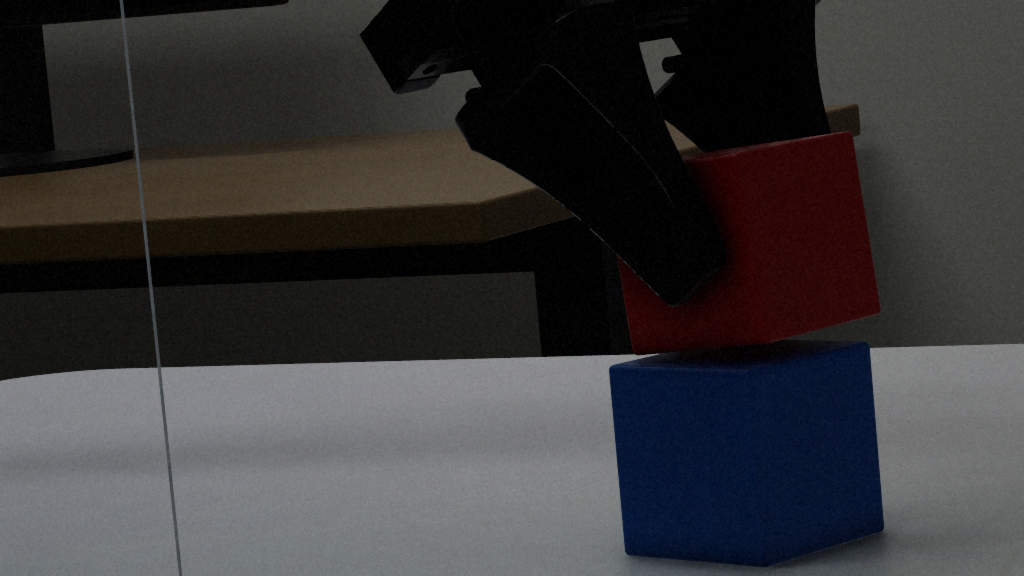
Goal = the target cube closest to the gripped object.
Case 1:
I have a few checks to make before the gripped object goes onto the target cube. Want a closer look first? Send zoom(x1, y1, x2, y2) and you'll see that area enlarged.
zoom(504, 0, 1024, 520)
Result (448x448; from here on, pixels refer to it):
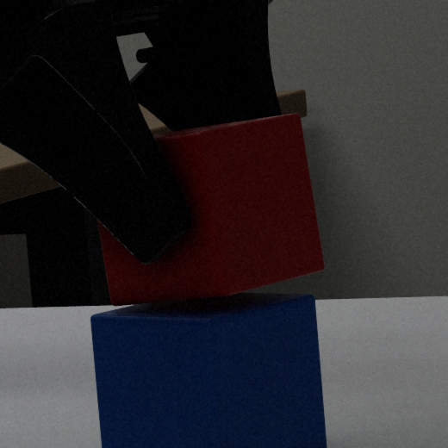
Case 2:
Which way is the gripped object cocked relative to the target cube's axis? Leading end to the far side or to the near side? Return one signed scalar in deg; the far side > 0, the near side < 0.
-3
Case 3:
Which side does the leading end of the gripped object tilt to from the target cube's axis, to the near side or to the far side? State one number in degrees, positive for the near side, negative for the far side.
3
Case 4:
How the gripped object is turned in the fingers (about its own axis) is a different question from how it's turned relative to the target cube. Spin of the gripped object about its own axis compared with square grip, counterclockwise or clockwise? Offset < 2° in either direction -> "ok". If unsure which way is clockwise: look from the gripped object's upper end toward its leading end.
ok
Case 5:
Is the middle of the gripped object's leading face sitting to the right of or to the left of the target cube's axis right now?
right
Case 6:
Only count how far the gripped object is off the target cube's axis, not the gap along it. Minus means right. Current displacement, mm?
-5 mm
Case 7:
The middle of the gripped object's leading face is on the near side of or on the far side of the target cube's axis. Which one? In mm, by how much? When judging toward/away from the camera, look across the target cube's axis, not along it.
Can't tell exactly from this view: somewhere between 4 mm to the far side and 14 mm to the far side. I'd look again from closer, or from another side.
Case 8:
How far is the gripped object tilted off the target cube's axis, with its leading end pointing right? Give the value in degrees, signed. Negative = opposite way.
4
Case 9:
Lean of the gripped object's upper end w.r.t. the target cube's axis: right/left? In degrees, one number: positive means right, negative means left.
-4
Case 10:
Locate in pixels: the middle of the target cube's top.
(202, 304)
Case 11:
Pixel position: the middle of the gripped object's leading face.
(218, 288)
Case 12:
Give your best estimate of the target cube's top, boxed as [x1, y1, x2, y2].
[87, 290, 317, 319]
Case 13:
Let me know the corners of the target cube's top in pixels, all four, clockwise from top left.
(87, 314), (193, 290), (317, 293), (211, 319)
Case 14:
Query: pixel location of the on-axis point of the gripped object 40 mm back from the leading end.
(197, 157)
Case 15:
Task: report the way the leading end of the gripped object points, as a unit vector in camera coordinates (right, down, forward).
[0.16, 0.98, 0.05]
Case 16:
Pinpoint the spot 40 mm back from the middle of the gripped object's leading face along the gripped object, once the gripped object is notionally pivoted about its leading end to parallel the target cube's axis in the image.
(207, 156)
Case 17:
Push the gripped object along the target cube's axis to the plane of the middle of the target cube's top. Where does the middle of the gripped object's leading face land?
(219, 300)
